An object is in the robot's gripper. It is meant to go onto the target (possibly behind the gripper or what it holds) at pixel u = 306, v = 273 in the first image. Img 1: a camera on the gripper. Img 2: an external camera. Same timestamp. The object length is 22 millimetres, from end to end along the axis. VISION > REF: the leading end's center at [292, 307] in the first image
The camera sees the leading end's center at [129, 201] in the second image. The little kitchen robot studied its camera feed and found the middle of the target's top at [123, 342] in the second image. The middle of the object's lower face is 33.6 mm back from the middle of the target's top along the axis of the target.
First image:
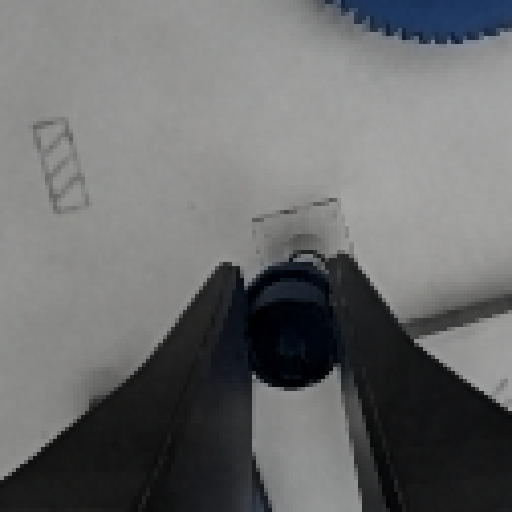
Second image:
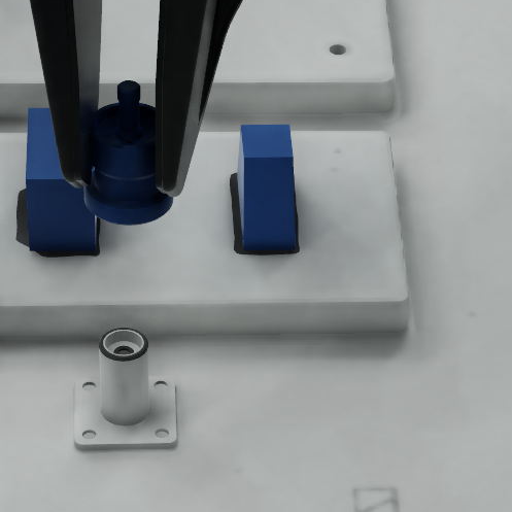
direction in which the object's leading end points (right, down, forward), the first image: [-0.03, -0.09, 1.00]
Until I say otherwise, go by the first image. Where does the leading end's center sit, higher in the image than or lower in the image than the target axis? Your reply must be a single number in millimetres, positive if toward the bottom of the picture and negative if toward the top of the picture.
-3
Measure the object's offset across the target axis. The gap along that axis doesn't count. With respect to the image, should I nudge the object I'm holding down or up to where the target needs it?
down
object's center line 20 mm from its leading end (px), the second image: [128, 96]
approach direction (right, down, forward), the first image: [-0.03, -0.03, 1.00]
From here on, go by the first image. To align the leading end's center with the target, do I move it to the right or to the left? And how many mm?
right, 2 mm
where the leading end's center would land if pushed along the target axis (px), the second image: [132, 357]
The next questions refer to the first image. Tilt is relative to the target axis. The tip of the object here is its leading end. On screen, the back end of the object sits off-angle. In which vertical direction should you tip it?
Up
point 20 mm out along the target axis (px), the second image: [121, 251]
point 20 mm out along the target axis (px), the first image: [308, 304]
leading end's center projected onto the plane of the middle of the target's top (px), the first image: [292, 254]
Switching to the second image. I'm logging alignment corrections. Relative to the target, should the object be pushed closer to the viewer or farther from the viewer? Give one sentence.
It should be pushed farther from the viewer.
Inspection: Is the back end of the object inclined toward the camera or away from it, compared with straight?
The back end is inclined 3° away from the camera.
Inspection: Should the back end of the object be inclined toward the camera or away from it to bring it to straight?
The back end should be inclined 3° toward the camera.
